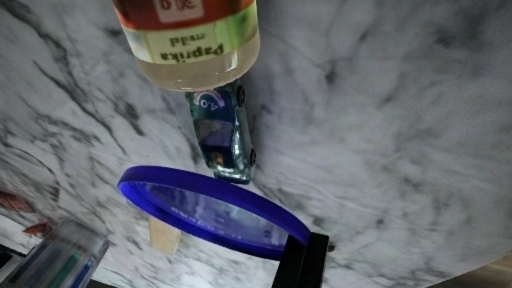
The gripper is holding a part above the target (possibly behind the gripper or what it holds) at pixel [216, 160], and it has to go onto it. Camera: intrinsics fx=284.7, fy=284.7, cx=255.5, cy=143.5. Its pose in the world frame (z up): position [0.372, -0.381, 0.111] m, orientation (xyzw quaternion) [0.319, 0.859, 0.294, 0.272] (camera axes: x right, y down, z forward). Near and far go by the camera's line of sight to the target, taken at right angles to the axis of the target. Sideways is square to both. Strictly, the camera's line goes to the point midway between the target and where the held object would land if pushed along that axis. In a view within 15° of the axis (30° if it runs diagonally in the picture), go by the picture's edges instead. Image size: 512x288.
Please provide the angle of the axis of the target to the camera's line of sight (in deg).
53°

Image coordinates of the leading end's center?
(218, 212)

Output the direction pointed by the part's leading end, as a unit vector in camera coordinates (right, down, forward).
[0.30, -0.82, 0.49]

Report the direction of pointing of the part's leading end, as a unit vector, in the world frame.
[-0.20, -0.14, -0.97]

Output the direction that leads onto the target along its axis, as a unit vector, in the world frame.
[0.00, 0.00, -1.00]

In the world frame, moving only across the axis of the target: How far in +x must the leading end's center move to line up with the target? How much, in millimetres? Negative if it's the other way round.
+2.5

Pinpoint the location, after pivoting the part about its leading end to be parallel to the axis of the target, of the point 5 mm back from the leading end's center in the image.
(214, 221)

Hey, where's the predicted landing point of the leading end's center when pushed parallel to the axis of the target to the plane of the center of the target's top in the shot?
(236, 172)

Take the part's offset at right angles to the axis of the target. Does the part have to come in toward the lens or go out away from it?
in

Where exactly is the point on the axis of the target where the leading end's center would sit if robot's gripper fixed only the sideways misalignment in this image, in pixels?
(196, 199)

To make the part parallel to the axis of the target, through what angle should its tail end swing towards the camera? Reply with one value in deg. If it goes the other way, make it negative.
+14

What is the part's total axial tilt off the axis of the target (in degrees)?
14°
